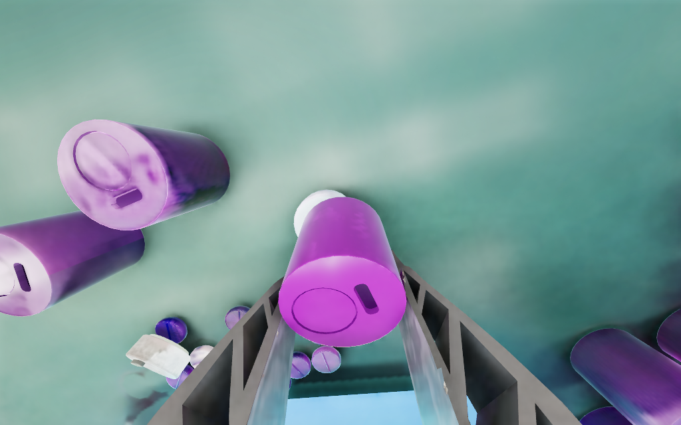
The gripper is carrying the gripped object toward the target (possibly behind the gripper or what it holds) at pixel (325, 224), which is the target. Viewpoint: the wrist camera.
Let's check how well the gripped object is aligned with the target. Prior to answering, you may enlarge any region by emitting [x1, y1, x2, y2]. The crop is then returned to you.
[260, 150, 450, 340]
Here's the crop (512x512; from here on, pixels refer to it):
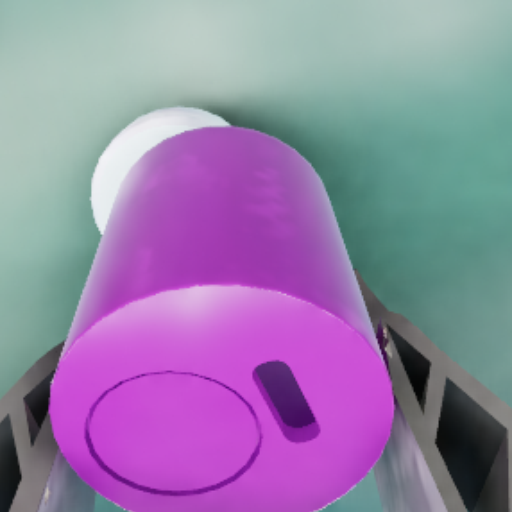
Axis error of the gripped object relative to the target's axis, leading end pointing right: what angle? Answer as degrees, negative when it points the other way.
-3
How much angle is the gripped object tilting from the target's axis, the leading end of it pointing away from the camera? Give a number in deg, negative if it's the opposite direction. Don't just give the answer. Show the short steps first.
If it were straight, the gripped object would be seen about 20° from end-on
It's seen about 31° from end-on
Its back end leans 31 - 20 = 11° away from the camera, so its leading end points toward the camera
Final answer: -11
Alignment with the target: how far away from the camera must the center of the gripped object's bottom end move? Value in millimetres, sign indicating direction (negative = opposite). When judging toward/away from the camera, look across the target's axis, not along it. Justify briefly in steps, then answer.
Leading end at (221,225), target at (175,200)
Gap along the axis ≈ 4.6 mm
Pushed straight on, it lands at (222,213)
Its miss has a component of 4.5 px away from the camera
Scale that way ≈ 7.14 px/mm
Offset = 4.5 / 7.14 = 0.6 mm
Final answer: -0.6
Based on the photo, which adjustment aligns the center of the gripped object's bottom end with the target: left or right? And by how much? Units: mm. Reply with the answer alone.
Left, 6.5 mm
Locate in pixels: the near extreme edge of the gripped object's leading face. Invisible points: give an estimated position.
(243,126)
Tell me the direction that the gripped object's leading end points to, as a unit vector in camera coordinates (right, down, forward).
[0.01, -0.43, 0.90]
